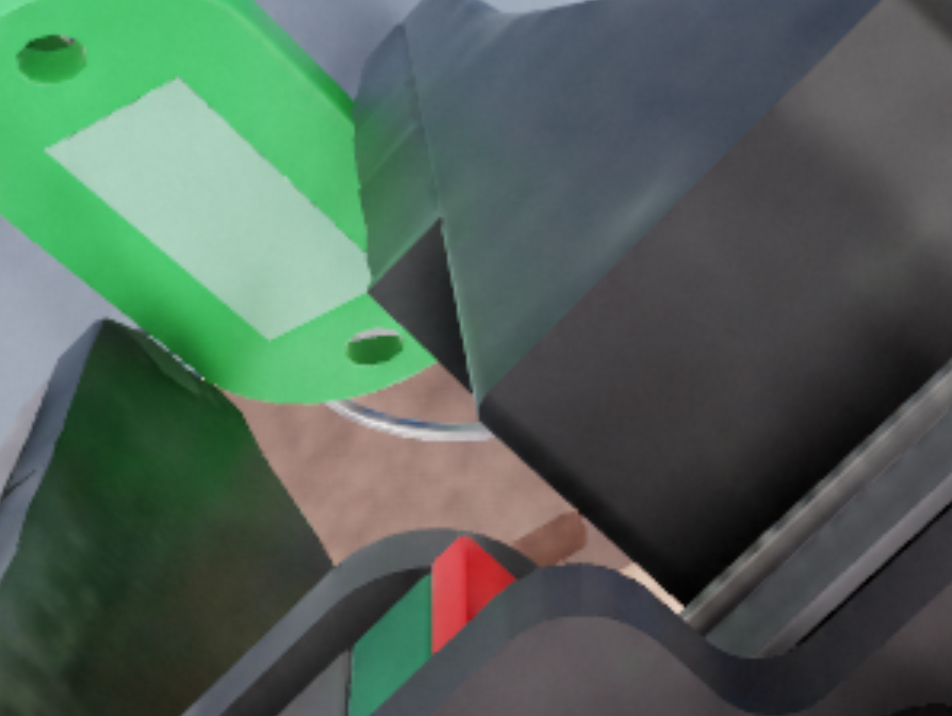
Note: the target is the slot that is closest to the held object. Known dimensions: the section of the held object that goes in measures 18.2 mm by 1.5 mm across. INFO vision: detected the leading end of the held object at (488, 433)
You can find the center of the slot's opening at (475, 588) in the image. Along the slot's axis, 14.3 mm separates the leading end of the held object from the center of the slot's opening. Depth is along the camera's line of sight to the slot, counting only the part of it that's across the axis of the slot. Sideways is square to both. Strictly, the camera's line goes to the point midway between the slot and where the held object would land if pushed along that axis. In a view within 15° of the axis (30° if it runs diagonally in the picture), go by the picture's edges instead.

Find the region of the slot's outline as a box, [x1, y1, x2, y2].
[366, 511, 586, 662]

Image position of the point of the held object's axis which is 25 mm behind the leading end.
(308, 284)

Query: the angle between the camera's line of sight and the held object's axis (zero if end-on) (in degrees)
39

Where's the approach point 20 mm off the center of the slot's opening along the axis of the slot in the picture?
(346, 486)

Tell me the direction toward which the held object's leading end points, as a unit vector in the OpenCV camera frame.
[0.54, 0.54, 0.65]

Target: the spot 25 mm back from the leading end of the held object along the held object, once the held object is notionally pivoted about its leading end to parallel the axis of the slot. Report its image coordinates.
(316, 279)

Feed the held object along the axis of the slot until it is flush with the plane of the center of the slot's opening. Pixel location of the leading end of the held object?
(573, 509)

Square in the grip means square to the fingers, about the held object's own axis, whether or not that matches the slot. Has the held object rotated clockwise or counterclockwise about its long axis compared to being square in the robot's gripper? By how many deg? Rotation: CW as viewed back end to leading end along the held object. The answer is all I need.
35° clockwise

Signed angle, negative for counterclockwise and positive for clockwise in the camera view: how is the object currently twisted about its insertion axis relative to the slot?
24°

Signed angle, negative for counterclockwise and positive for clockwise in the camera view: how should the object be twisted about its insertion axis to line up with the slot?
-24°

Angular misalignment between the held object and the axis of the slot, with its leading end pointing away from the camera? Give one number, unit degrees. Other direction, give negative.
-1

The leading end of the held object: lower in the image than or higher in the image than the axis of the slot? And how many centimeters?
1.0 cm higher

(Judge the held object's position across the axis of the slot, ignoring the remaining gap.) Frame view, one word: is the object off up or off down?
up

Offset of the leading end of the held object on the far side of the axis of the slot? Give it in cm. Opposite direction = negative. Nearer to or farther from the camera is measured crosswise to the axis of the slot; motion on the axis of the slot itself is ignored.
-0.3

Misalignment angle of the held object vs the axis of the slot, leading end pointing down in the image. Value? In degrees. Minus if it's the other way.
-1

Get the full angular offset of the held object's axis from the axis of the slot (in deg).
1
